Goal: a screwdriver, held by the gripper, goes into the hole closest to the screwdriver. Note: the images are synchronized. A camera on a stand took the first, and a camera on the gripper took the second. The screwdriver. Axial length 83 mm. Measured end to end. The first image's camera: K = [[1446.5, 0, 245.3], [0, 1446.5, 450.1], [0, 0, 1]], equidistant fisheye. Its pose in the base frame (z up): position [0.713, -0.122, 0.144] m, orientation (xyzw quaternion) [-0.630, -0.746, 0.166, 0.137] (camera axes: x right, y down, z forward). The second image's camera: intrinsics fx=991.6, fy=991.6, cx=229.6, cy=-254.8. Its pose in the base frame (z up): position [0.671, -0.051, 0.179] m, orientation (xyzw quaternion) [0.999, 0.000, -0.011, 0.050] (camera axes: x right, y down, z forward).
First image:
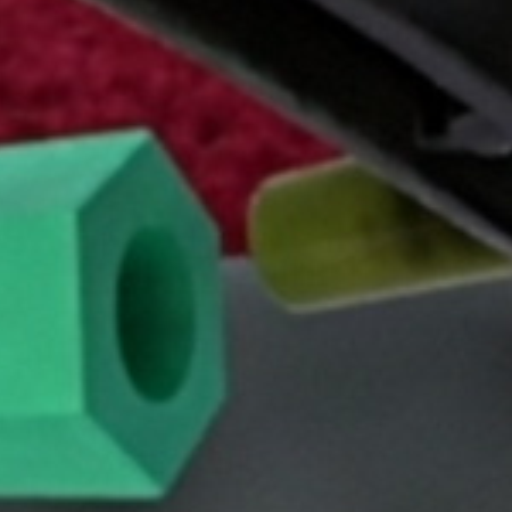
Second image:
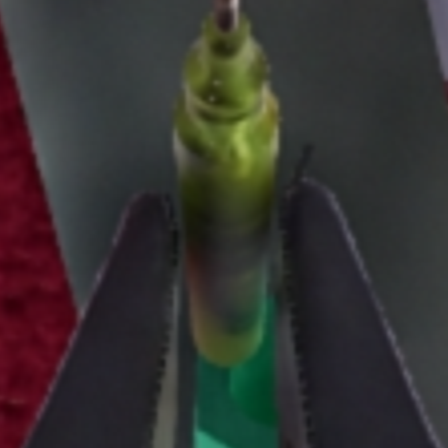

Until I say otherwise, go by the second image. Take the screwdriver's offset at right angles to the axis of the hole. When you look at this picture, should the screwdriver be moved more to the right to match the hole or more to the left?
right
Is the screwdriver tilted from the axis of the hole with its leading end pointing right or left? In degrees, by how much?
Left, 1 deg
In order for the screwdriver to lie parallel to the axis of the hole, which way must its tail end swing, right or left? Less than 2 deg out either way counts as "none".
none
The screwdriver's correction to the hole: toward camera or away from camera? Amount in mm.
Toward camera, 2.0 mm.
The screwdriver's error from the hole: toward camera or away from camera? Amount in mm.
Away from camera, 2.0 mm.
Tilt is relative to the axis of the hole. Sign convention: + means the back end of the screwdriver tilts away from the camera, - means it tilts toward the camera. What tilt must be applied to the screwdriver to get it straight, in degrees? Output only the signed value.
+14
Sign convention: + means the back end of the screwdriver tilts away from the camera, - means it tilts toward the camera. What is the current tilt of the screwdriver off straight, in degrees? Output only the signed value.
-14
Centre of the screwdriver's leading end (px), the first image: (285, 245)
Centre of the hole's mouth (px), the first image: (157, 312)
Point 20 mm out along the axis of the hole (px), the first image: (504, 296)
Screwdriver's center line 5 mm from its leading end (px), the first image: (358, 229)
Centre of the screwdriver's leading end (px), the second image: (228, 329)
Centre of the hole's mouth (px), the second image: (275, 380)
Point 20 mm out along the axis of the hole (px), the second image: (277, 265)
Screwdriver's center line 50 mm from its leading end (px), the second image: (225, 95)
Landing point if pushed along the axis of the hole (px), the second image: (228, 362)
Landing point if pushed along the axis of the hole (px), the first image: (188, 252)
